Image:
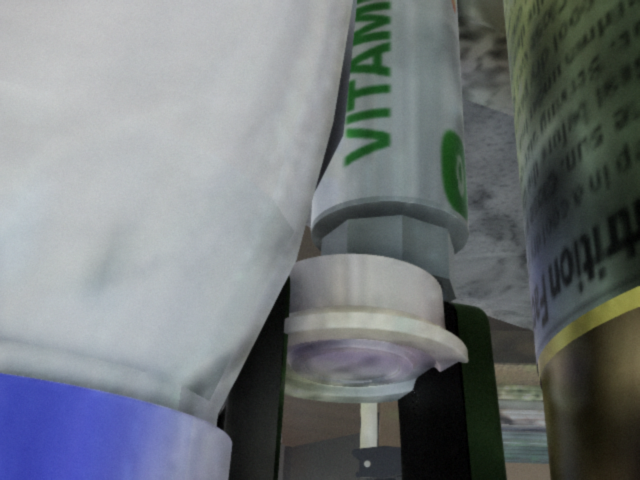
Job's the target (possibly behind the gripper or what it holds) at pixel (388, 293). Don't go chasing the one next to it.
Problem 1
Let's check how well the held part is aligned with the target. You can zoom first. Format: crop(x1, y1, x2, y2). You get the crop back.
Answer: crop(210, 90, 600, 480)
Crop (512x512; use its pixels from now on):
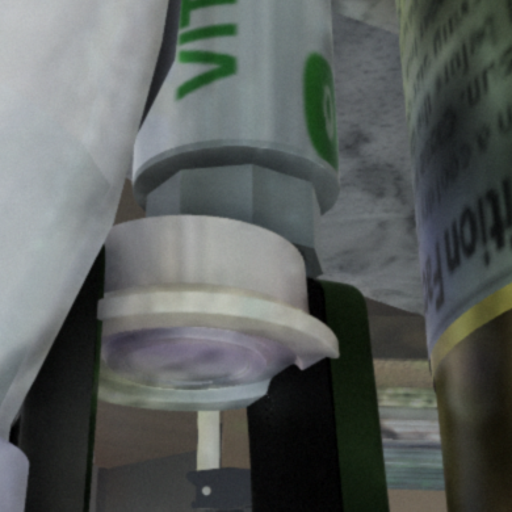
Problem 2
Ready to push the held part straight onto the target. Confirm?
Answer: No. Tilt the held part's tail end 5° to the far side, pivoting on its leading end. Move the held part 6.0 mm right and 7.1 mm to the far side. Then guide it straight on.
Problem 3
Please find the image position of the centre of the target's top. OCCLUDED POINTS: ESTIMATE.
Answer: [234, 267]
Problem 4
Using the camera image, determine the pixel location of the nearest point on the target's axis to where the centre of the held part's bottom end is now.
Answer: [234, 288]
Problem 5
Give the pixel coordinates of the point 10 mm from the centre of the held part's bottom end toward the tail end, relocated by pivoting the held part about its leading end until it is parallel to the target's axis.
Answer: [184, 346]
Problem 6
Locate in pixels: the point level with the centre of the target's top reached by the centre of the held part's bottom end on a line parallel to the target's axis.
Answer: [187, 245]
